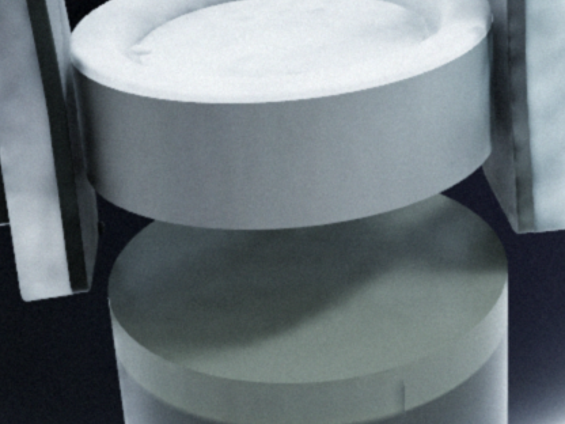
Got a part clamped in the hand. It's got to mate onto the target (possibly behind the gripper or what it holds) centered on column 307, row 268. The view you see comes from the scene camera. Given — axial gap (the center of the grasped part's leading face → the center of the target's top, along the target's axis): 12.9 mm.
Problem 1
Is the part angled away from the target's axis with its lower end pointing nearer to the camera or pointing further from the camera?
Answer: nearer
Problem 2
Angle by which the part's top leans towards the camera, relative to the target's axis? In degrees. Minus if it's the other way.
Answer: -5.3
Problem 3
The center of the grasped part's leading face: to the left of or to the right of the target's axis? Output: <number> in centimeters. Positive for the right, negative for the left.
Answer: -0.07
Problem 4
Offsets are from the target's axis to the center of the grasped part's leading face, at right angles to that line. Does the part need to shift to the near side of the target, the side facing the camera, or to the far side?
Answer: near
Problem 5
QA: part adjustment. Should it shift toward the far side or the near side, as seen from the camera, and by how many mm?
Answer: Near side, 2.7 mm
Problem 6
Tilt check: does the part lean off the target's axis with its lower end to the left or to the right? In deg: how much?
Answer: right, 0.7°
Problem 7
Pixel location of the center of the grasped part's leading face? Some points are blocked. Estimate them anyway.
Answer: (290, 143)
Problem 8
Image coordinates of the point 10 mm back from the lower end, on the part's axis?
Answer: (281, 47)
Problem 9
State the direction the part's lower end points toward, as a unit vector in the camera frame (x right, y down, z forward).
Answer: [0.06, 0.90, 0.44]
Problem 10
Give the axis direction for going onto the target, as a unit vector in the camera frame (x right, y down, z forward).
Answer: [0.04, 0.85, 0.52]
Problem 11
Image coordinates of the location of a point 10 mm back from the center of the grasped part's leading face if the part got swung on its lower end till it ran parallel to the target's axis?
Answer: (283, 50)
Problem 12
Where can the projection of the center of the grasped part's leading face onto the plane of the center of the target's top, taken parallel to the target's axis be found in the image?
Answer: (299, 255)
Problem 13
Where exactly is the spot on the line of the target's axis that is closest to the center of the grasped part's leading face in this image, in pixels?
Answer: (298, 155)
